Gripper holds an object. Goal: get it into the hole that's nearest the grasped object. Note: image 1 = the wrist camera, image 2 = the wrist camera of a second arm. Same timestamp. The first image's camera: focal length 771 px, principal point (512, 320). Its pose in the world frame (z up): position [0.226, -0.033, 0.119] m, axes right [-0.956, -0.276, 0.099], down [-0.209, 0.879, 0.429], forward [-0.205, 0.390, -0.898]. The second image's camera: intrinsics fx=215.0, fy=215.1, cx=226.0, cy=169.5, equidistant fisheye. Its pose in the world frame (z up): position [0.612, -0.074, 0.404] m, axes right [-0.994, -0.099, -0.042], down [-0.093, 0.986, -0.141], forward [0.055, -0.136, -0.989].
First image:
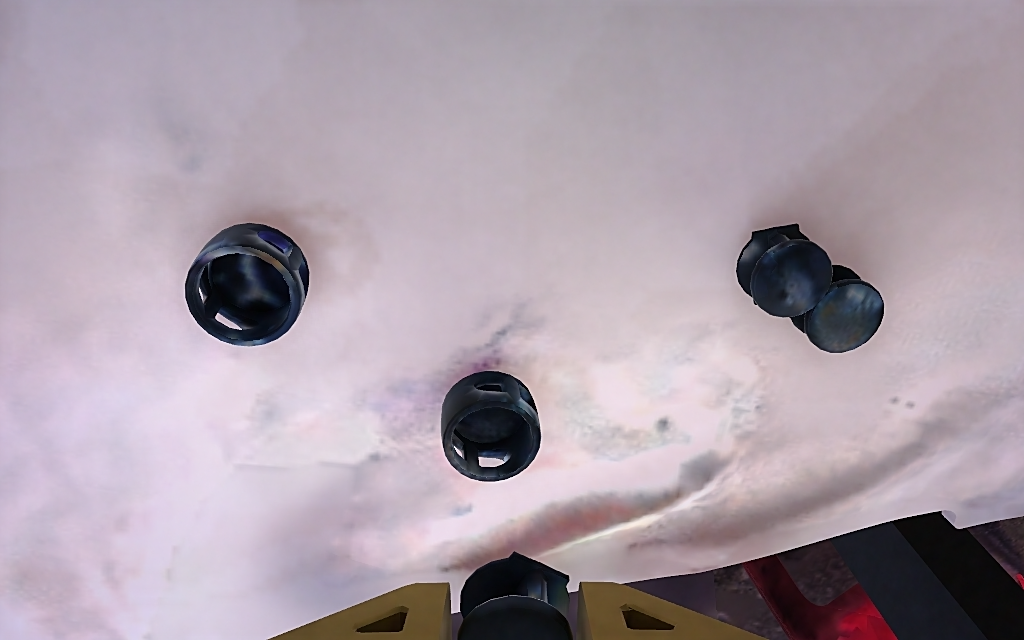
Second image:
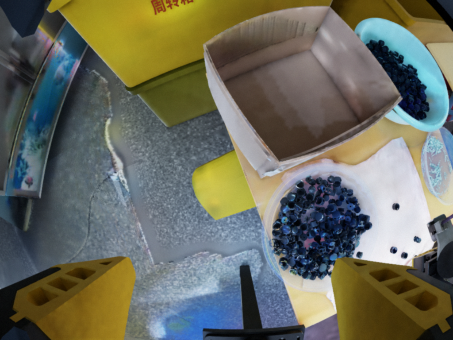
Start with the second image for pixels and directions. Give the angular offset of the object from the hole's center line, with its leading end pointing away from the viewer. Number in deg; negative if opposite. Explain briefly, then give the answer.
If it were straight, the object would be seen about 50° from end-on
It's seen about 45° from end-on
Its rear end leans 50 - 45 = 5° toward the viewer, so its leading end points away from the viewer
=> 5
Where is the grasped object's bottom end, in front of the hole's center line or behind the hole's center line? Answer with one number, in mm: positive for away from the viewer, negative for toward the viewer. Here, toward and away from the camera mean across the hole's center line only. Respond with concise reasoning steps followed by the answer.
The second image: leading end at (415, 258), hole at (405, 256)
The first image: leading end at (514, 599), hole at (492, 443)
Let g be the gap along the axis, d the offset away from the second image's camera, and s the offset downward in the second image
s ≈ -1.5 mm
In the second image it looks 25.5 mm out along the axis: 0.74 g + 0.67 d = 25.5
In the first image it looks 0.2 mm across the axis (right is positive): 0.81 d - 0.59 s = 0.2
Solving: g = 35.2 mm, d = -0.8 mm
=> -0.8
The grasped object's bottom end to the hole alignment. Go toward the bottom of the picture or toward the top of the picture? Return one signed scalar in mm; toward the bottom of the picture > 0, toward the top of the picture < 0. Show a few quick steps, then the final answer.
Leading end at (415, 258), hole at (405, 256)
Gap along the axis ≈ 35.4 mm
Pushed straight in, it lands at (405, 255)
Its miss has a component of 0.6 px toward the top of the picture
Scale that way ≈ 0.43 px/mm
Offset = 0.6 / 0.43 = 1.4 mm
=> 1.4
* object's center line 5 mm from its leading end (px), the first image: (514, 631)
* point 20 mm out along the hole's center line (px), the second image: (411, 257)
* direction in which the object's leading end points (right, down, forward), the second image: [0.14, 0.15, 0.98]
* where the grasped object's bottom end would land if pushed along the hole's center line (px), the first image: (492, 434)
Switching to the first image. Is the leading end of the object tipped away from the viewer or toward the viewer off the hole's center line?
away
